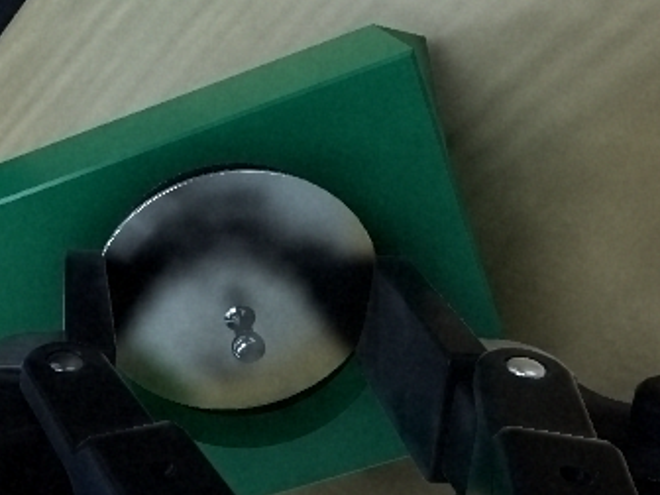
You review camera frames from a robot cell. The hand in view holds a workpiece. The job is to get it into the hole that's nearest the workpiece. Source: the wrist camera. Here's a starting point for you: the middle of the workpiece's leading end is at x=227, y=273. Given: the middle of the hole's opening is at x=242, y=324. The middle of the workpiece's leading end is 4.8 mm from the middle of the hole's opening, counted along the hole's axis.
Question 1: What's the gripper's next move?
Swing the workpiece's tail end 11° toward the viewer, pivoting on its leading end. Shift the workpiece 13.2 mm away from the viewer. Then push it straight in.
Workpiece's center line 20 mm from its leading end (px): x=246, y=340
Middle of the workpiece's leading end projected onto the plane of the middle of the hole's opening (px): x=224, y=263
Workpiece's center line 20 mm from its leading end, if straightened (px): x=238, y=321
